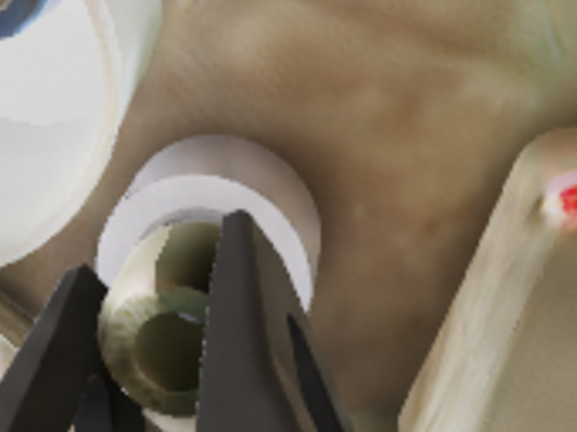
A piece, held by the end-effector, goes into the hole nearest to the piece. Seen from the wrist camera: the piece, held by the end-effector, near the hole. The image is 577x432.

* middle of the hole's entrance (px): (202, 277)
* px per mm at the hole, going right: 5.3
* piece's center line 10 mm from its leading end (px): (186, 323)
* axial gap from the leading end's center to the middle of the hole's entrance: 29.0 mm
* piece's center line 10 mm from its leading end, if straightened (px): (185, 322)
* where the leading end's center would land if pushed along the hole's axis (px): (230, 205)
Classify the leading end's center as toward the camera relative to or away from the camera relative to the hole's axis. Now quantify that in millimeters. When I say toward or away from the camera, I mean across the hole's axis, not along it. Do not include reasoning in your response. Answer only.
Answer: 15.7 mm toward
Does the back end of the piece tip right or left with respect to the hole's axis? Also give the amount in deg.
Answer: 0.9° right
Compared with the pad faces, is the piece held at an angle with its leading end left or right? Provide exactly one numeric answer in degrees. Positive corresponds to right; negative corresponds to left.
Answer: 0.4
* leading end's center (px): (199, 287)
